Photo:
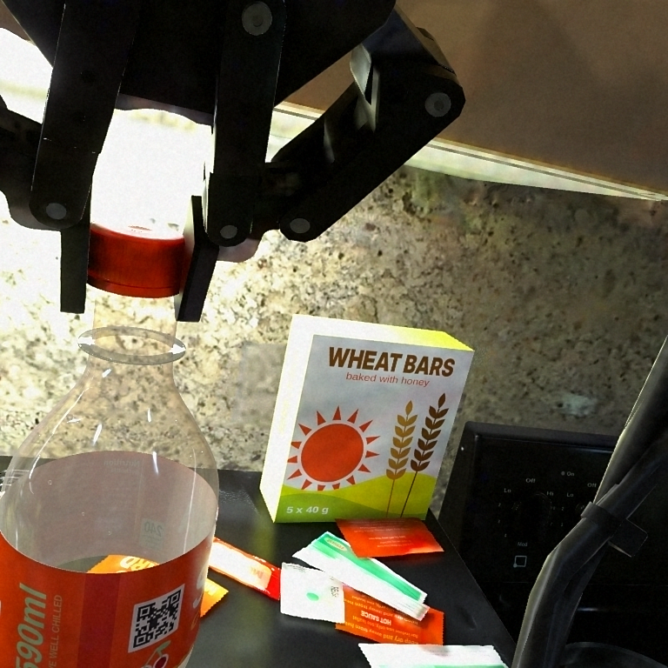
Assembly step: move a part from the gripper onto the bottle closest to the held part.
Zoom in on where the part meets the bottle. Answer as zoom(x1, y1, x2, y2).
zoom(30, 230, 240, 440)
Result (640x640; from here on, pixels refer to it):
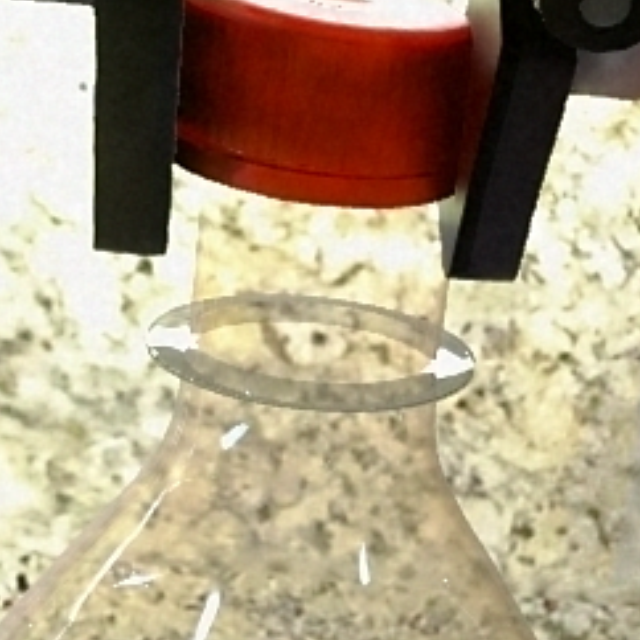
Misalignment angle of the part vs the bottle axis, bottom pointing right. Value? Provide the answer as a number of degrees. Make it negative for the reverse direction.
0
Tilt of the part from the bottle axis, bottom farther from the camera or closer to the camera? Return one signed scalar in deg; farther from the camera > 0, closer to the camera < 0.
3
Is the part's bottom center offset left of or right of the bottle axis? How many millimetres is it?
2.0 mm left
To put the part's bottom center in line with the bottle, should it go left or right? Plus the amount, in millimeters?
2.0 mm right
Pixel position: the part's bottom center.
(316, 161)
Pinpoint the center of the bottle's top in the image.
(316, 340)
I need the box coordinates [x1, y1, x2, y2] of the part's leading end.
[159, 118, 462, 208]
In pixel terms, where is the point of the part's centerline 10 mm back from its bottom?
(326, 66)
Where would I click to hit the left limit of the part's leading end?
(159, 140)
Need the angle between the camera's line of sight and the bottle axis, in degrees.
71
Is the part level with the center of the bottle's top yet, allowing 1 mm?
No
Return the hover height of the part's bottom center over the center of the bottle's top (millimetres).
19.3
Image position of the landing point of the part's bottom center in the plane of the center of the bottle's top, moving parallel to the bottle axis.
(297, 338)
